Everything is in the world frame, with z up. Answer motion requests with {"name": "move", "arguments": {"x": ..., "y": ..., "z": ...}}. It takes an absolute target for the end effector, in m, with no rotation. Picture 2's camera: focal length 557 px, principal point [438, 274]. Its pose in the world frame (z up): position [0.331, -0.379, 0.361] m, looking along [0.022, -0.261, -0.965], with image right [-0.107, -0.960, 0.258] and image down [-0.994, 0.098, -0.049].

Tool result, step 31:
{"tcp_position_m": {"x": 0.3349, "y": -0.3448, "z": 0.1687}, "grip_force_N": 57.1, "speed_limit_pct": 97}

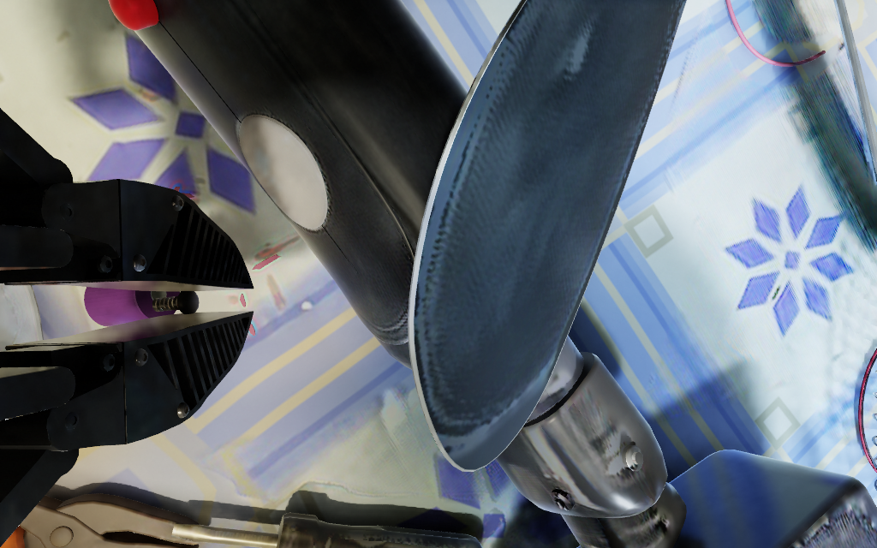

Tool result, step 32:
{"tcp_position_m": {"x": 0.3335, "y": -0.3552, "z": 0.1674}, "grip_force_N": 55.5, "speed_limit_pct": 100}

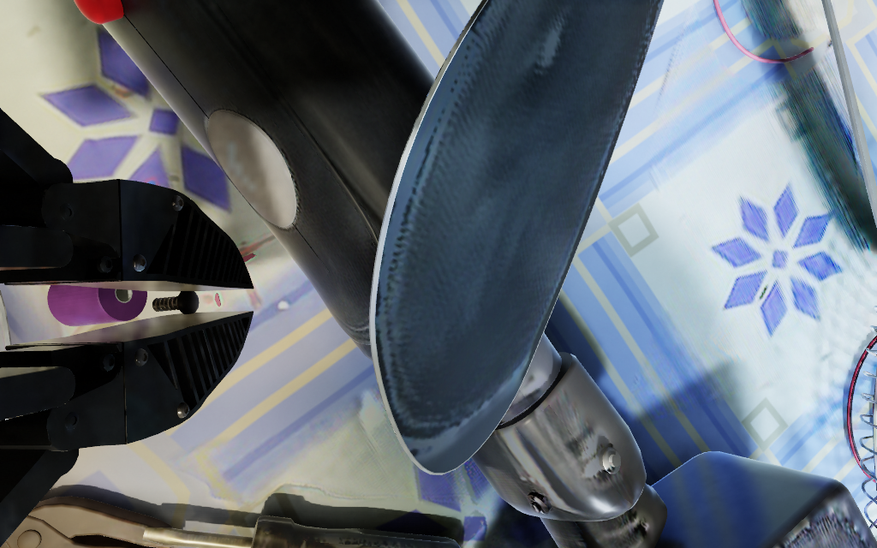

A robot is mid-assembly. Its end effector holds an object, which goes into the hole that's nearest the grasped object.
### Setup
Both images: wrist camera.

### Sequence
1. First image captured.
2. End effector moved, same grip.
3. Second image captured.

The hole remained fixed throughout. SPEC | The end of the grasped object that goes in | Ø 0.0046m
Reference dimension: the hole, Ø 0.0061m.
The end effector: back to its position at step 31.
{"name": "move", "arguments": {"x": 0.3349, "y": -0.3448, "z": 0.1687}}
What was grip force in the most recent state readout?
55.5 N
